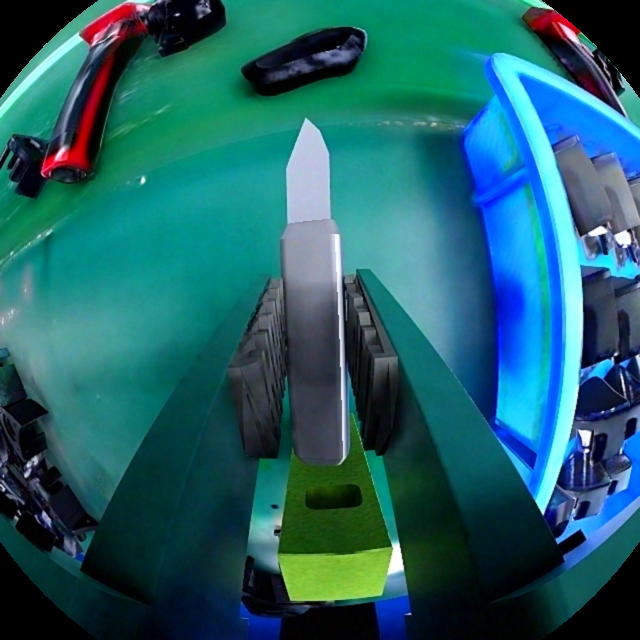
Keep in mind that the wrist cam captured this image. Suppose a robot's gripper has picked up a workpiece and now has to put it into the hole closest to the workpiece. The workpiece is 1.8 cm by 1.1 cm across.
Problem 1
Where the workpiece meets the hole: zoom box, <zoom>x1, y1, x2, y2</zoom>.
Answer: <zoom>190, 270, 510, 590</zoom>
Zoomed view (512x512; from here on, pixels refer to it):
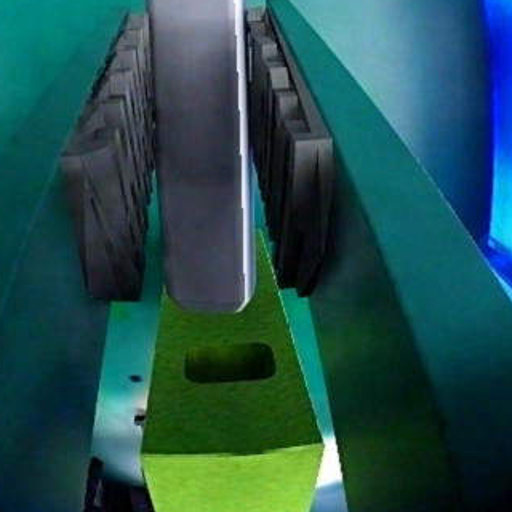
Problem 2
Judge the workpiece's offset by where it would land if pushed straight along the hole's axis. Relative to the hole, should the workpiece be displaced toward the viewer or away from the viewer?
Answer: Toward the viewer
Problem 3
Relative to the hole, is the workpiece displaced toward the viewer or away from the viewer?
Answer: Away from the viewer
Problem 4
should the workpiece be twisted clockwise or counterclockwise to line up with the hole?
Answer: counterclockwise
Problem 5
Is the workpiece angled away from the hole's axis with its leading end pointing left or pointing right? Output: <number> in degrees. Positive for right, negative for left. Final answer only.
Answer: 0
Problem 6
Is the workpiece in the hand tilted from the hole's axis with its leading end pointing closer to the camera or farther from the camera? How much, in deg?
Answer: 1° closer
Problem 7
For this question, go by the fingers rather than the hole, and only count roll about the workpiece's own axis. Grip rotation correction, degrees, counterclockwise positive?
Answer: +10°
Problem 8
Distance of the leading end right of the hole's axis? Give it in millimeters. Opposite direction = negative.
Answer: -3.3
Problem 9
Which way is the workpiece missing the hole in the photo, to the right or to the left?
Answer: It's missing it to the left.
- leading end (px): (212, 302)
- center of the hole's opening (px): (229, 362)
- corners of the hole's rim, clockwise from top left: (185, 346), (270, 341), (278, 378), (183, 383)
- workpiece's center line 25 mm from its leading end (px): (206, 195)
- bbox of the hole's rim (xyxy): [183, 341, 278, 383]
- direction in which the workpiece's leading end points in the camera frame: [0.05, 1.00, 0.08]
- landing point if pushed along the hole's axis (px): (214, 357)
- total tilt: 1°
